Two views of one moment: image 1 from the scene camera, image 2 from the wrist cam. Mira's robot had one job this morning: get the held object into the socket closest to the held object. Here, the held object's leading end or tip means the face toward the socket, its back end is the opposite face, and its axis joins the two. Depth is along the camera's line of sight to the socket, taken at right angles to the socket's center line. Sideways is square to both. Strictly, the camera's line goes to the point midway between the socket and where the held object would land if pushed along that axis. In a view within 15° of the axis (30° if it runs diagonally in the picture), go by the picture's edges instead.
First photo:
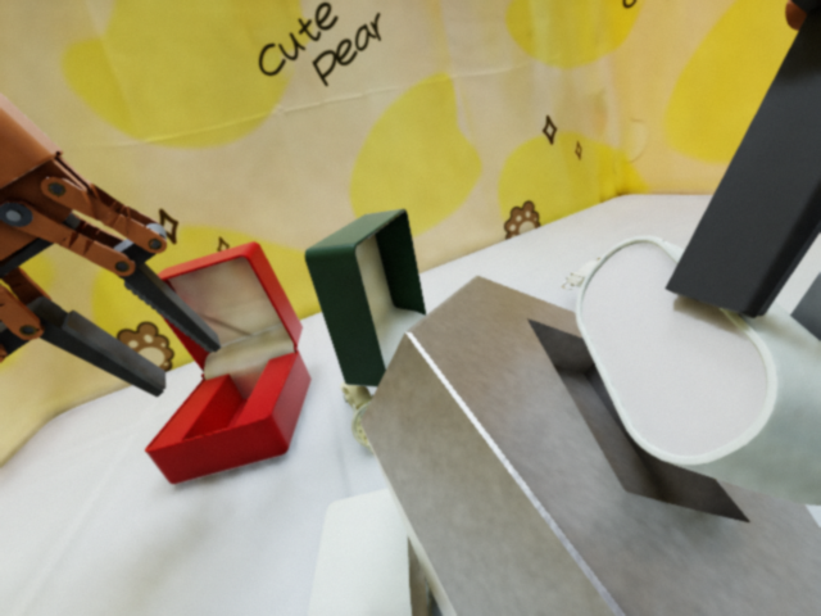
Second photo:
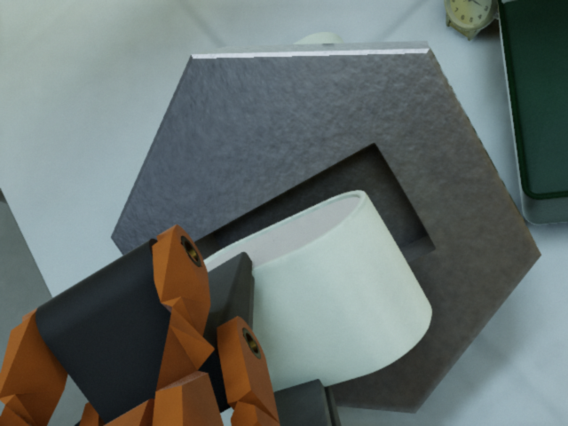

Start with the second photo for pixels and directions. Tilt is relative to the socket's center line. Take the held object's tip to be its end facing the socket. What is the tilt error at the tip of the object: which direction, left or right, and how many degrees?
Right, 5°
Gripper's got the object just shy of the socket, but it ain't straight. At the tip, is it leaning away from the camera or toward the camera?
Toward
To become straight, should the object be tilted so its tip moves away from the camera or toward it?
It should be tilted so its tip moves away from the camera.
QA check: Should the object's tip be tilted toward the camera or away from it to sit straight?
The tip should be tilted 8° away from the camera.
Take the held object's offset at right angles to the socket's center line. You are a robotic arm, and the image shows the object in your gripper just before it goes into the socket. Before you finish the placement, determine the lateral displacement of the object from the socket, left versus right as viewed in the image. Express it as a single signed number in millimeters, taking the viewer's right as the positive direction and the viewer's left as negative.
+3 mm
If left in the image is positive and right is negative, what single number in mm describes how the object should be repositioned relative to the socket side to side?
+3 mm
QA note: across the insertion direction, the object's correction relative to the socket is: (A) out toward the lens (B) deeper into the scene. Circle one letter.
A
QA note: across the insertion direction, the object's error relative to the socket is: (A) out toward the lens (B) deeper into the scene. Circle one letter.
B
